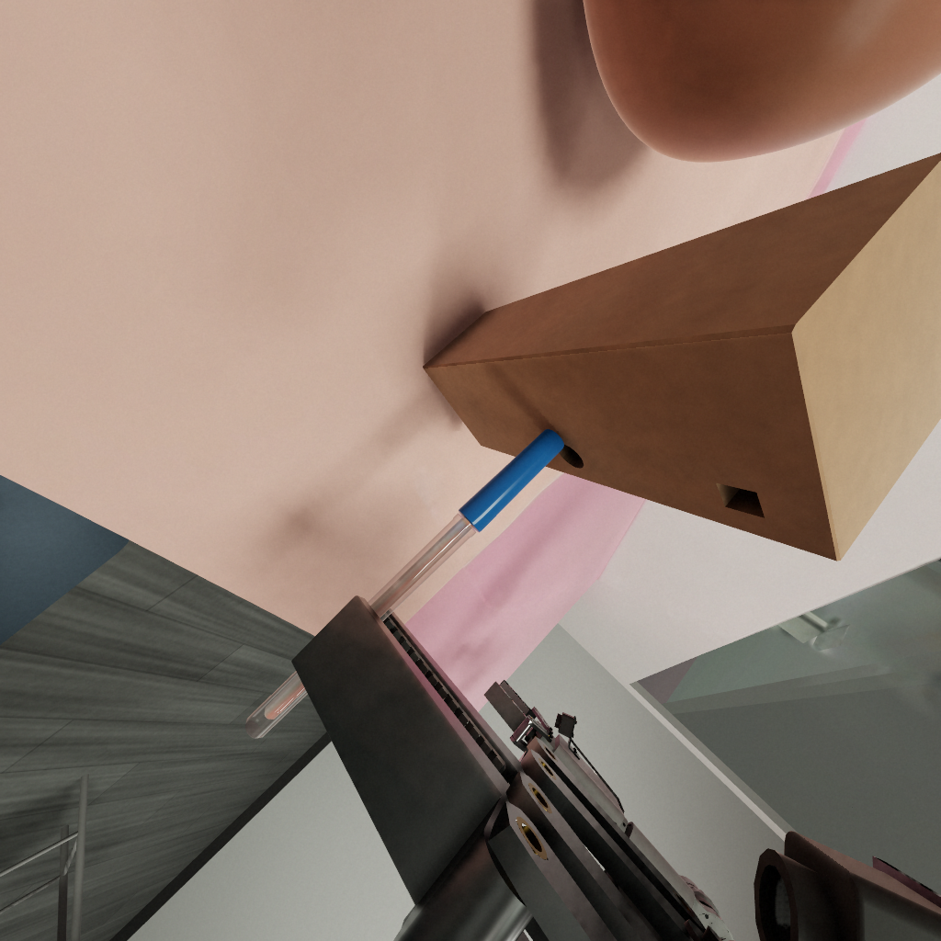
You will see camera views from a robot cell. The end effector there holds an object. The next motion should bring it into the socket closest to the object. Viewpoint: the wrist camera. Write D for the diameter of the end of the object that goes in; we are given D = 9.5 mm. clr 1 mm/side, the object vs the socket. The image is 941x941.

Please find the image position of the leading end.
(555, 437)

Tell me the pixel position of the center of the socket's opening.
(570, 456)

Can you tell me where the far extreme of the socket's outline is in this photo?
(565, 460)

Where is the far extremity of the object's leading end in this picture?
(552, 441)

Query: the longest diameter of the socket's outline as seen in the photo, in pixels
34 px

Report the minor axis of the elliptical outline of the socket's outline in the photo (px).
13 px

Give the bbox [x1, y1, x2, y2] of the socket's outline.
[556, 443, 583, 468]

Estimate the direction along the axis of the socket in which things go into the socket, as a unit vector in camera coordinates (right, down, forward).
[0.70, -0.68, 0.19]

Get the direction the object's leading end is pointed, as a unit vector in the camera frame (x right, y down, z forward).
[0.72, -0.67, 0.18]

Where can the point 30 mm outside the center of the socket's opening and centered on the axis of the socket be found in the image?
(510, 517)

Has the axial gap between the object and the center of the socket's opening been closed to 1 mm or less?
Yes

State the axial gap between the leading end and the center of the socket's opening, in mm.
0.2 mm

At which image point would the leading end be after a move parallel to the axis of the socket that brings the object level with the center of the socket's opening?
(555, 437)

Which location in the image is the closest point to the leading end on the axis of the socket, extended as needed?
(569, 456)

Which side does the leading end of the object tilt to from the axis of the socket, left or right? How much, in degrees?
Right, 1.2°

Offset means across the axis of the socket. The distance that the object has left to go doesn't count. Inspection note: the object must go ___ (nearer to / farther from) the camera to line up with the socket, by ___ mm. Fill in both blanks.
Farther from, 3.5 mm

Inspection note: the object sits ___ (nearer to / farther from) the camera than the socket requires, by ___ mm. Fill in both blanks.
Nearer to, 3.5 mm
